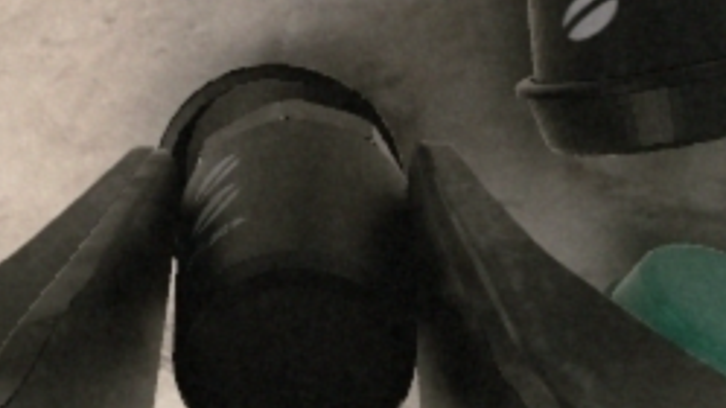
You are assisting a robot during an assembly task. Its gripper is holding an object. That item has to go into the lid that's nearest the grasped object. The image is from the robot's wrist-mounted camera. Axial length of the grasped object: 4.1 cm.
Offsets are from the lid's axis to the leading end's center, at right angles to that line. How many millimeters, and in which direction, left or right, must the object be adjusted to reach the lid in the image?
3 mm, left
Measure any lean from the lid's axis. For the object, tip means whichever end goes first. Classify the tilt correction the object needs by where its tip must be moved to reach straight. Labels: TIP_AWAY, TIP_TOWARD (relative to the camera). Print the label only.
TIP_AWAY
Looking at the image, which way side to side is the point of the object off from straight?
Left
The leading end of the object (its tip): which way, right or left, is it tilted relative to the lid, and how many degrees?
Left, 6°
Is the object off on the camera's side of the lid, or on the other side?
the camera's side
